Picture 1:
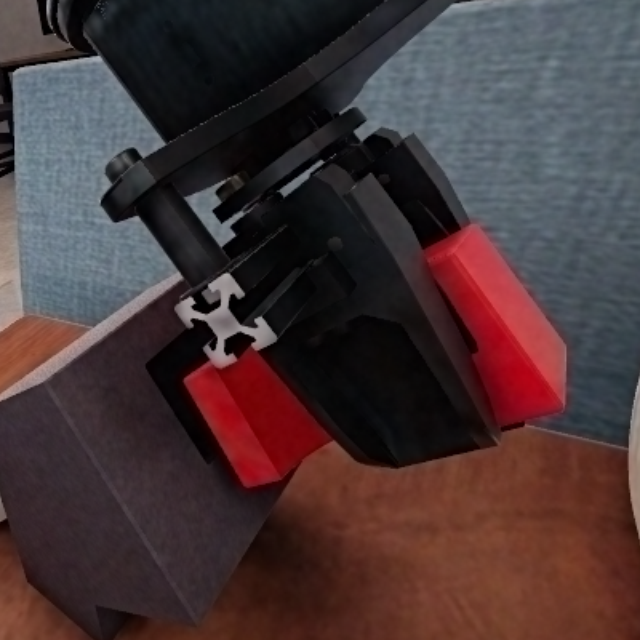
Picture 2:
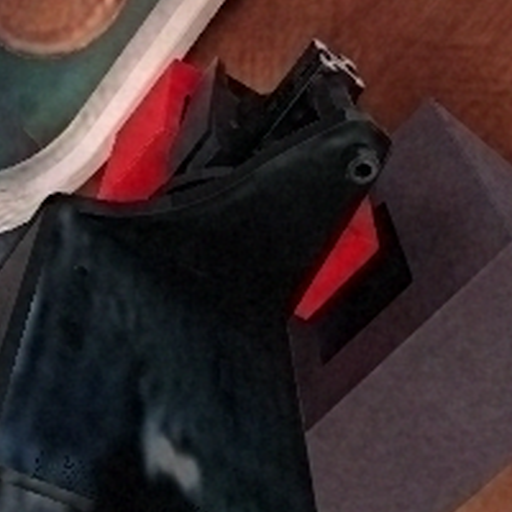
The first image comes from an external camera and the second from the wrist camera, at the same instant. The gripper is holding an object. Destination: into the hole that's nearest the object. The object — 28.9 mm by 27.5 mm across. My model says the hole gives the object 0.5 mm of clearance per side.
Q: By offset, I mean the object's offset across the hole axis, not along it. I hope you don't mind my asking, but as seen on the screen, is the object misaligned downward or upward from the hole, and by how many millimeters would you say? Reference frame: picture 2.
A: Upward, 4.4 mm
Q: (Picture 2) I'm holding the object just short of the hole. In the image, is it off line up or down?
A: up
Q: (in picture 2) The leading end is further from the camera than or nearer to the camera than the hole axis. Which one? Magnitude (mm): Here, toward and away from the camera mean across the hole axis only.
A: Further, 7.0 mm
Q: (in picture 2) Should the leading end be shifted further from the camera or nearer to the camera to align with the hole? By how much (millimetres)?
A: Nearer, 7.0 mm
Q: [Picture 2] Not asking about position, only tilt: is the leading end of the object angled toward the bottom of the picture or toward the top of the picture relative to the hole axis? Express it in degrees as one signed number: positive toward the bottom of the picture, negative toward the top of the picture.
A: -8
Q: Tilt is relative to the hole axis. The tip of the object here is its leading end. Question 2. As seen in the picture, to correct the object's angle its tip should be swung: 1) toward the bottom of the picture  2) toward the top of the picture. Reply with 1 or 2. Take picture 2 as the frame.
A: 1
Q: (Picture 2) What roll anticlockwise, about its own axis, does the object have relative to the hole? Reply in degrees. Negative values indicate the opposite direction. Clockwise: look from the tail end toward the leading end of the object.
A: -8
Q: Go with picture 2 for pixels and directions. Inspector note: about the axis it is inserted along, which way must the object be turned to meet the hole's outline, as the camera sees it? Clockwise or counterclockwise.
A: counterclockwise
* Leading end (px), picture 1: (240, 408)
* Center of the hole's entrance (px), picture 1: (207, 382)
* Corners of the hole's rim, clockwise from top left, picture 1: (143, 365), (207, 310), (263, 397), (208, 466)
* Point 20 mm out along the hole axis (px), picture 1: (270, 364)
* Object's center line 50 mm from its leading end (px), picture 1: (454, 326)
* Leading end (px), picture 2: (335, 239)
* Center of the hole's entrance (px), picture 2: (355, 277)
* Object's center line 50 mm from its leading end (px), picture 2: (170, 149)
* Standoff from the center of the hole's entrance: 5.7 mm
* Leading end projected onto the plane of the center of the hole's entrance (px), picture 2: (352, 251)
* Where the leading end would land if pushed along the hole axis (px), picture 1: (223, 411)
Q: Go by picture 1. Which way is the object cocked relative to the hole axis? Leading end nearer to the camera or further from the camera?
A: Nearer
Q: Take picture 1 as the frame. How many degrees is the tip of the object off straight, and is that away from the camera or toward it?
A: 5°, toward the camera
